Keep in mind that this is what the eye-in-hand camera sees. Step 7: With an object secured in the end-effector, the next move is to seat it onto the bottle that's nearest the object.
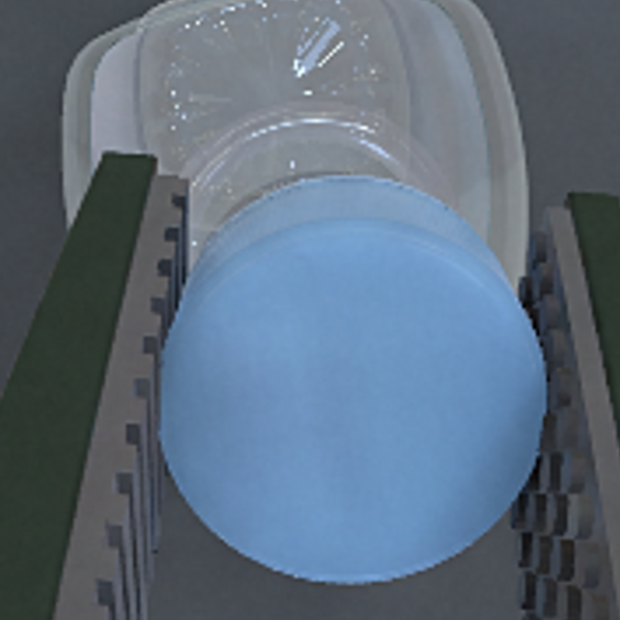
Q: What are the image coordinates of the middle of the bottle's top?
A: [312, 256]
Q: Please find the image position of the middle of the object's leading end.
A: [346, 341]
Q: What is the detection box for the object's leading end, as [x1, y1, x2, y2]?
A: [176, 173, 514, 495]
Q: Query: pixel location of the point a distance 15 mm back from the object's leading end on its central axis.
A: [351, 399]
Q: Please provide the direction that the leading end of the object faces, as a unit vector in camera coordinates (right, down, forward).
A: [-0.01, -0.20, 0.98]
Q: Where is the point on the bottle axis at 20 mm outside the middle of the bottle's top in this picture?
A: [326, 311]
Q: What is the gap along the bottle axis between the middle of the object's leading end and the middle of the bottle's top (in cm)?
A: 1.95 cm
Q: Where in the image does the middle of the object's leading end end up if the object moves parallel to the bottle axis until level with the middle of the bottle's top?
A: [329, 283]
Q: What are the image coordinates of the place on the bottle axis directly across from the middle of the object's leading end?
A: [325, 309]
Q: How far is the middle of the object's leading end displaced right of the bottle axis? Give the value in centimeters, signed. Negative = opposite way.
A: 0.11
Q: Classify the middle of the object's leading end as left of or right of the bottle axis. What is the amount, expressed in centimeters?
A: right, 0.11 cm
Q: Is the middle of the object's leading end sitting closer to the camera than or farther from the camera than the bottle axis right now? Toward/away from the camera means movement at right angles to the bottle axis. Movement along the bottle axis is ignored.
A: farther
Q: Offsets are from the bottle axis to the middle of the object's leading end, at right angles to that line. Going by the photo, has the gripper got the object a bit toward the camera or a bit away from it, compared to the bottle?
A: A bit away from the camera, 3.5 mm.
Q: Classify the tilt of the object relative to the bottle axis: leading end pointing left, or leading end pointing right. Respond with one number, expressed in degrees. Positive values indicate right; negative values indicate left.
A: 3
